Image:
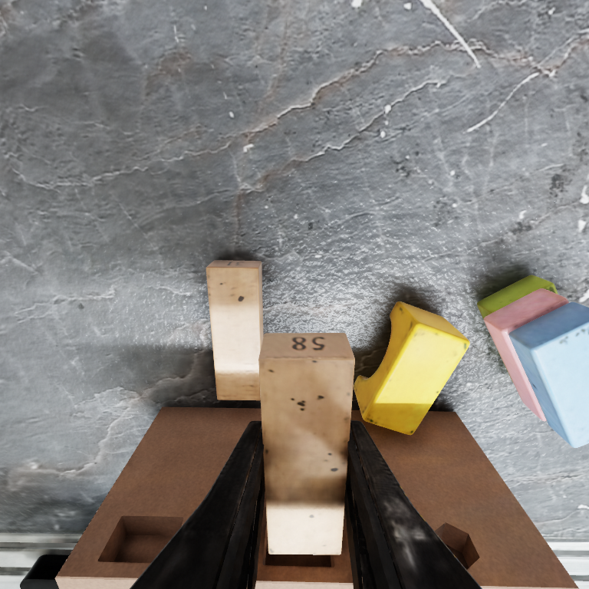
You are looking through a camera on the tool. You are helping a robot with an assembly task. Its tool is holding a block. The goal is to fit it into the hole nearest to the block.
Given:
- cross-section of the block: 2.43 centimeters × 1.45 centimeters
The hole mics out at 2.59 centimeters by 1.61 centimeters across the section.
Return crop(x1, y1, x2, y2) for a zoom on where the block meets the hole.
crop(180, 239, 530, 589)
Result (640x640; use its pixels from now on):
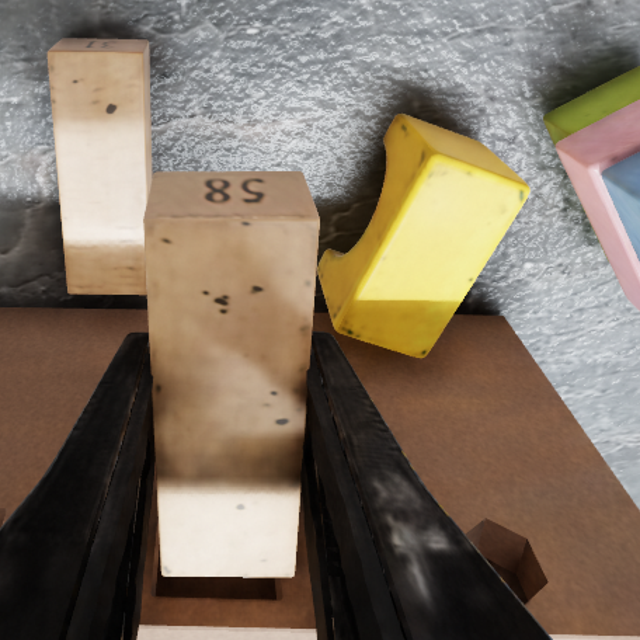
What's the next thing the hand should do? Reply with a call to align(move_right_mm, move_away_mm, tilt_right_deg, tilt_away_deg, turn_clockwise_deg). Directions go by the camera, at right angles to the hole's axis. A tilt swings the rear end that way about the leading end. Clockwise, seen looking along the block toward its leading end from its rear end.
align(-1.9, 4.2, 1, 0, 1)
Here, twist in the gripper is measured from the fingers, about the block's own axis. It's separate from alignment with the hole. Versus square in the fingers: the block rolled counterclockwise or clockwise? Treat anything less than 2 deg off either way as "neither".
neither
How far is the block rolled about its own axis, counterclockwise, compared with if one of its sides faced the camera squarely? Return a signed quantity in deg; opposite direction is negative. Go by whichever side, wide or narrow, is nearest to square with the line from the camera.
2
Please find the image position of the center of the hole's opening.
[216, 552]
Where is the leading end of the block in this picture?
[226, 535]
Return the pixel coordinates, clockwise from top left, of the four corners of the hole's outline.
[158, 511], [274, 513], [283, 600], [150, 597]
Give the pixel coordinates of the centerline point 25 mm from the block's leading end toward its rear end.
[227, 440]
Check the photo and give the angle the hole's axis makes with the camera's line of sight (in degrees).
31
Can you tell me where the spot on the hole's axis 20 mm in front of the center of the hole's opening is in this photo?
[218, 485]
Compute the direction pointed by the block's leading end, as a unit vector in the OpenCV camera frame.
[0.00, 0.94, 0.33]
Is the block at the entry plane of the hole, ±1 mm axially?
No
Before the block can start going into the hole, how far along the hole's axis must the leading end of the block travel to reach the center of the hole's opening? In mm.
12.1 mm
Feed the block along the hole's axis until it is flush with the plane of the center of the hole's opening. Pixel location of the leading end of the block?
[225, 576]
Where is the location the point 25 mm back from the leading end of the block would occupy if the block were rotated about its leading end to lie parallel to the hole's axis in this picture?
[229, 441]
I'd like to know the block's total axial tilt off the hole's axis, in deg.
1
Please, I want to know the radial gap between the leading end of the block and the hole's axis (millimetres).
4.6
